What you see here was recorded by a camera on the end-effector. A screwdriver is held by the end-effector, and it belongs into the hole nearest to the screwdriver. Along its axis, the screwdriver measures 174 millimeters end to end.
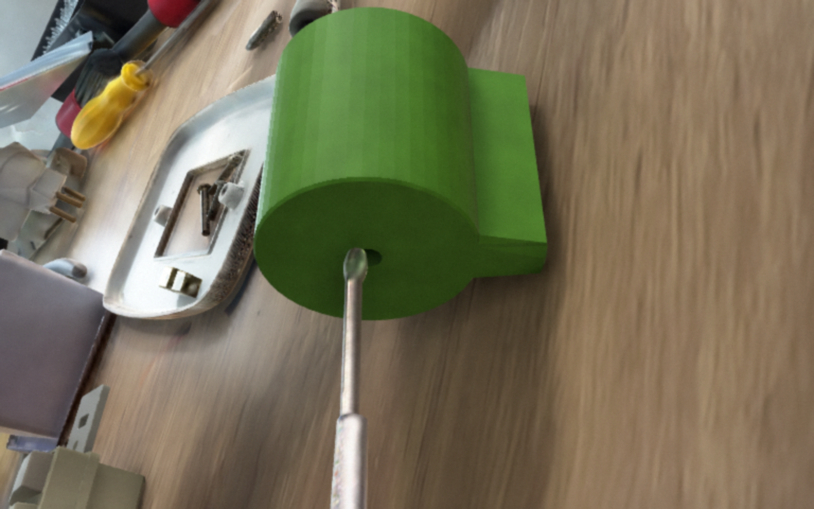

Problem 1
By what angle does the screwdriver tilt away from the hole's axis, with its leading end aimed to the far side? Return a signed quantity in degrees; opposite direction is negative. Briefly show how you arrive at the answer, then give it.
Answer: If it were straight, the screwdriver would be seen about 52° from end-on
It's seen about 49° from end-on
Its tail end leans 52 - 49 = 3° to the near side, so its leading end points to the far side
Final answer: 3
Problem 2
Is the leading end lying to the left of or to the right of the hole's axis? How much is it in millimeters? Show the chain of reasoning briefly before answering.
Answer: Leading end at (356, 253), hole at (367, 257)
Gap along the axis ≈ 1.0 mm
Pushed straight in, it lands at (356, 248)
Its miss has a component of 11.6 px left
Scale that way ≈ 5.66 px/mm
Offset = 11.6 / 5.66 = 2.0 mm
Final answer: Left, 2.0 mm
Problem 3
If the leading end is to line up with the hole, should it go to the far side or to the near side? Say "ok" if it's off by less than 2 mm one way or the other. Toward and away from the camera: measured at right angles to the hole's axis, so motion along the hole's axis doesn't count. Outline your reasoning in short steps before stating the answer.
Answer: Leading end at (356, 253), hole at (367, 257)
Gap along the axis ≈ 1.0 mm
Pushed straight in, it lands at (356, 248)
Its miss has a component of 8.7 px to the near side
Scale that way ≈ 3.5 px/mm
Offset = 8.7 / 3.5 = 2.5 mm
Final answer: Far side
